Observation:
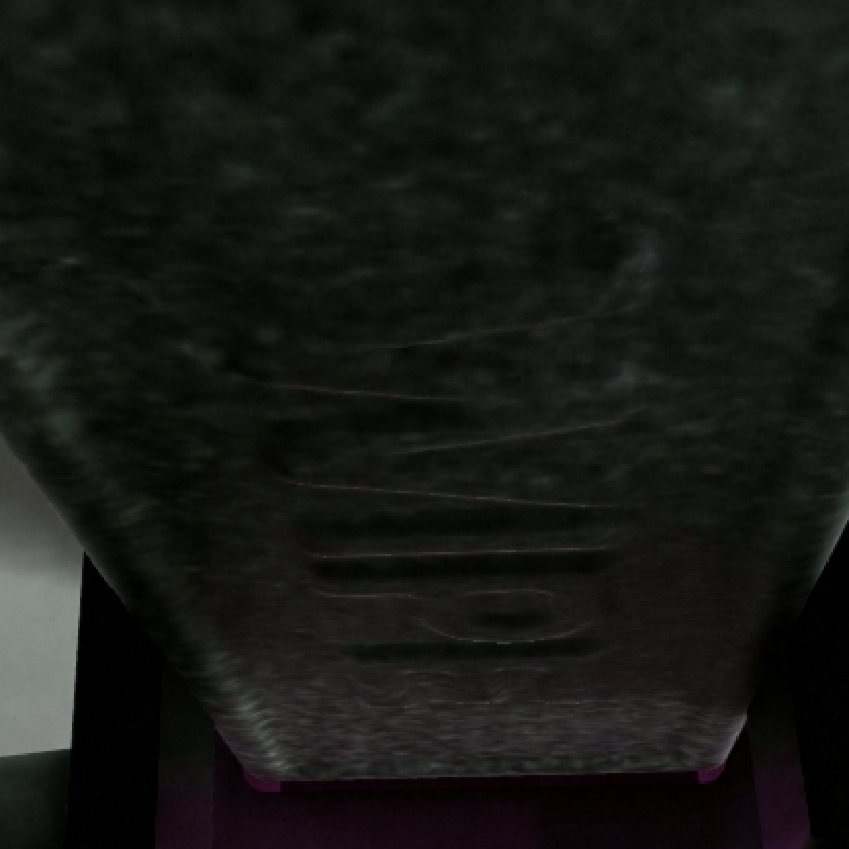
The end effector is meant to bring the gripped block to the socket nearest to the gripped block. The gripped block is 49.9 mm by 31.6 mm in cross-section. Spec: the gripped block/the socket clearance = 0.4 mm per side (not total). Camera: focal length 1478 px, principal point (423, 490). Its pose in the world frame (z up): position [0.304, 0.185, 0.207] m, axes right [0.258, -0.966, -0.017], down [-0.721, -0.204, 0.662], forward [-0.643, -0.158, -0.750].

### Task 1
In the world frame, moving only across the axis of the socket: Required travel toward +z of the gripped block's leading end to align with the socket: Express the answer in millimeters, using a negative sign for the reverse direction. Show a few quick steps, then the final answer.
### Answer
Move to the right ≈ -0.2 mm, along [0.34, -0.94, -0.05]
Move away from the viewer ≈ 0.2 mm, along [0.32, 0.16, -0.93]
z: -0.2 × -0.05 + 0.2 × -0.93 = -0.2 mm
Answer: -0.2
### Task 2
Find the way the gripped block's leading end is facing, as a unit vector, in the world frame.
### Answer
[-0.86, -0.29, -0.42]
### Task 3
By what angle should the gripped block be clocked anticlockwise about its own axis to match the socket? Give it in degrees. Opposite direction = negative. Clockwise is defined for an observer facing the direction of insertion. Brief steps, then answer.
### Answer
Across its leading end, its midline runs from (253, 642) to (711, 629)
Matched to the socket, that would run from (254, 641) to (711, 630)
So it's rolled about 0°
Answer: 0
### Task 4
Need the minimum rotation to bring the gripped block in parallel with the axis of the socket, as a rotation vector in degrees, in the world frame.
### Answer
[-1, 4, 0]
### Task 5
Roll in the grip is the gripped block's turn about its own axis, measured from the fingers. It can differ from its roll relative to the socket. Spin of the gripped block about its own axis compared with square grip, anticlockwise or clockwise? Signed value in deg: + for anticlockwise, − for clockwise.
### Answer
-1
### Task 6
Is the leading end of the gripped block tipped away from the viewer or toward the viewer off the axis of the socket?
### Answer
away
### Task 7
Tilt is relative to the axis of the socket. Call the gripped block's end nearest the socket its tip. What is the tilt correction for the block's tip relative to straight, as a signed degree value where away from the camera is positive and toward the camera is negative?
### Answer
-4°
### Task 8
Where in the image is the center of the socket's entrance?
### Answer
(480, 642)
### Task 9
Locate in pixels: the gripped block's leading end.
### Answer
(481, 635)
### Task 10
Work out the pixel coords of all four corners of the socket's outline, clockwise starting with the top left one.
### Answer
(258, 518), (700, 504), (728, 782), (242, 791)
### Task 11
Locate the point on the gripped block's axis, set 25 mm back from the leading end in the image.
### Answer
(473, 550)
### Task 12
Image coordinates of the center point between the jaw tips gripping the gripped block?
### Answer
(462, 428)
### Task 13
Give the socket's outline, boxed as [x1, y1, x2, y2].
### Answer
[242, 504, 728, 791]
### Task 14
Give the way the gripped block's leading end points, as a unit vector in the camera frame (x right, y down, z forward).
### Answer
[0.06, 0.41, 0.91]
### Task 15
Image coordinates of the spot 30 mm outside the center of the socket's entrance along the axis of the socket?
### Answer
(469, 518)
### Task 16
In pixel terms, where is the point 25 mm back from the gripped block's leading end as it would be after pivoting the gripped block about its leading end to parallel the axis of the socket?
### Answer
(472, 533)
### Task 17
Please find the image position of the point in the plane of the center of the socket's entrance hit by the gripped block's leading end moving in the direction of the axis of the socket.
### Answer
(481, 643)
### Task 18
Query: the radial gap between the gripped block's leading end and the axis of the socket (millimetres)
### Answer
0.2
